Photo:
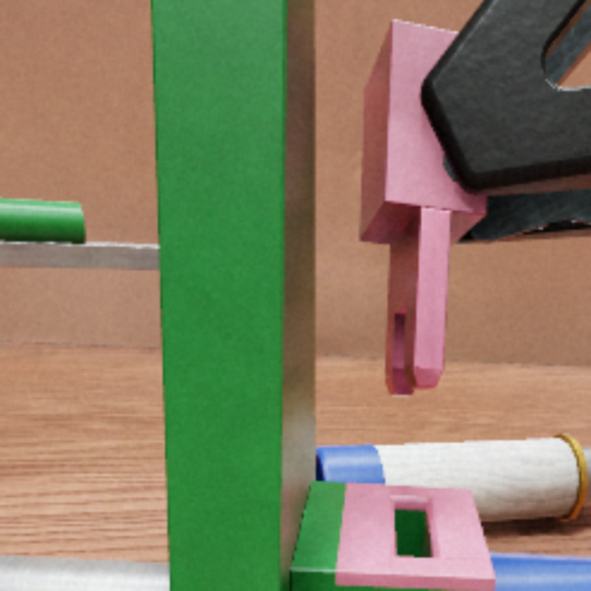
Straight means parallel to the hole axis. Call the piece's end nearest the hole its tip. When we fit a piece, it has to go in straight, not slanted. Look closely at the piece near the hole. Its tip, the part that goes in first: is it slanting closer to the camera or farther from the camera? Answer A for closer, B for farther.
A
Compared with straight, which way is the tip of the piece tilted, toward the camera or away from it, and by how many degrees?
Toward the camera, 18°
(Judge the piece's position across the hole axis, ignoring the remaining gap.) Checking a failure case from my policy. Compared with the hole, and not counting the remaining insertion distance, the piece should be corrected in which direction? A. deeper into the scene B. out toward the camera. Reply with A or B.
B
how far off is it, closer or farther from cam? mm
farther, 13.2 mm
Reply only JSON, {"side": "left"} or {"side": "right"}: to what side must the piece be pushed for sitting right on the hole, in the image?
{"side": "right"}
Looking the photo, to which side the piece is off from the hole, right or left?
Left
